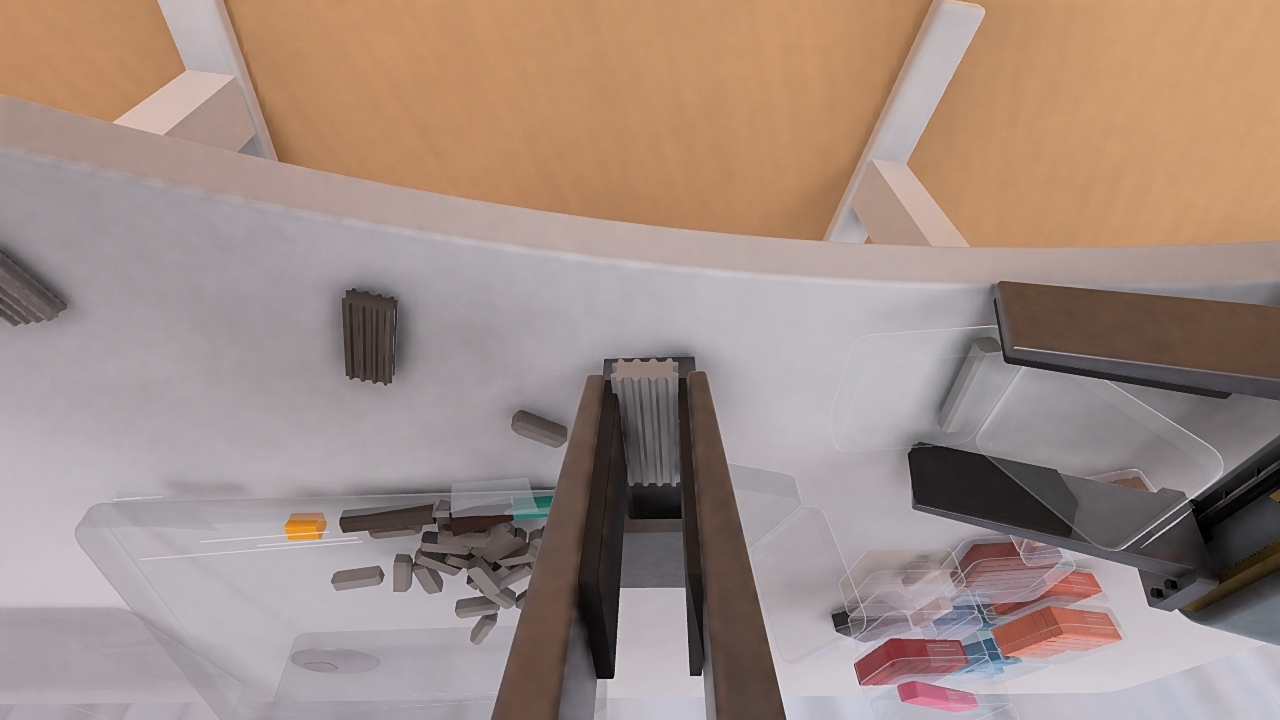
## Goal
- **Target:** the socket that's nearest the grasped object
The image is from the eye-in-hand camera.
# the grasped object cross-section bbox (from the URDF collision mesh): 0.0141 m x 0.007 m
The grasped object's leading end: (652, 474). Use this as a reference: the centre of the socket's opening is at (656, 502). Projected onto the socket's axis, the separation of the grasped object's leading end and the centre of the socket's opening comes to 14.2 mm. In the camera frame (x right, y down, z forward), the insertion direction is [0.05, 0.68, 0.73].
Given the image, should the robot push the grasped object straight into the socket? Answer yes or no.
No. Swing the grasped object's tail end 6 deg towards the camera, pivoting on its leading end. Turn it 2 deg counterclockwise, as seen from its tail end. Then push it straight in.
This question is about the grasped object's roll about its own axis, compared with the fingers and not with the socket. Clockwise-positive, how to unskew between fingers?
-2°
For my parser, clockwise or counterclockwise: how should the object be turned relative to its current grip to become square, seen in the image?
counterclockwise
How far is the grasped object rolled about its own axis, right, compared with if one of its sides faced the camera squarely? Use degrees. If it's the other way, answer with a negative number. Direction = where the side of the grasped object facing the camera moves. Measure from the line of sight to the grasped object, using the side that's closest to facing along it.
-6
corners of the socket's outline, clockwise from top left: (625, 486), (687, 485), (688, 518), (624, 519)
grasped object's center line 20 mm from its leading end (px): (648, 421)
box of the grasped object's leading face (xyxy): [624, 463, 680, 486]
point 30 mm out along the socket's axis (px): (652, 438)
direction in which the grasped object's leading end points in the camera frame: [0.06, 0.76, 0.65]
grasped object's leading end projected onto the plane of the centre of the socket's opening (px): (654, 502)
